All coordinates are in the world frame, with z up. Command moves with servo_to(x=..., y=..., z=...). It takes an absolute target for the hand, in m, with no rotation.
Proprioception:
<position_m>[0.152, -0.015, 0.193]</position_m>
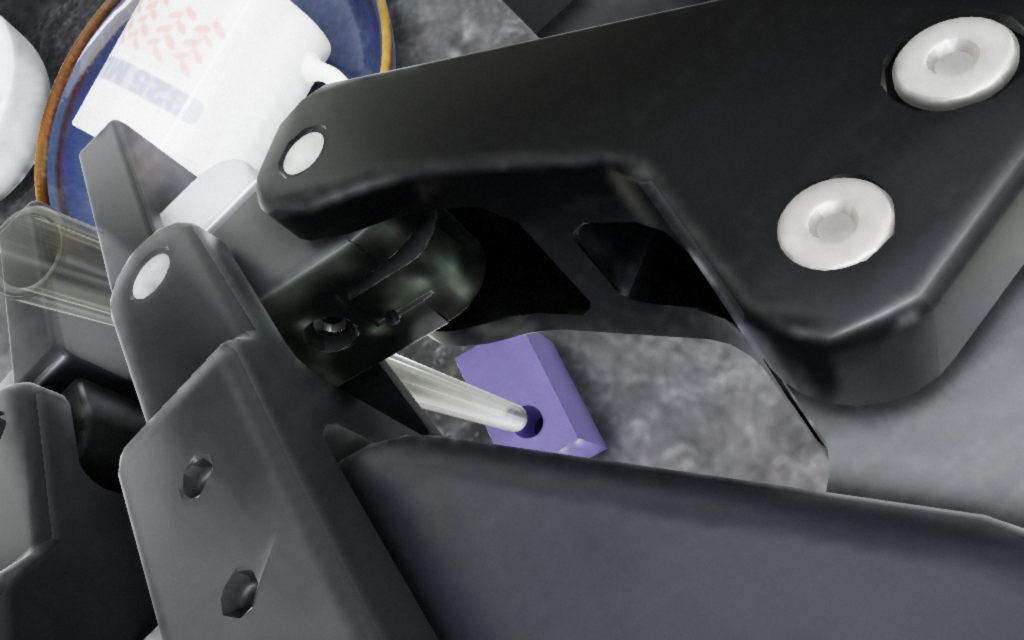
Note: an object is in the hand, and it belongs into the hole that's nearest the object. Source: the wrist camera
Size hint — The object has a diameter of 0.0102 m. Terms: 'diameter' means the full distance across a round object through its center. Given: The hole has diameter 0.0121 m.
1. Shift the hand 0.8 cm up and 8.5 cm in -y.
servo_to(x=0.152, y=-0.100, z=0.201)
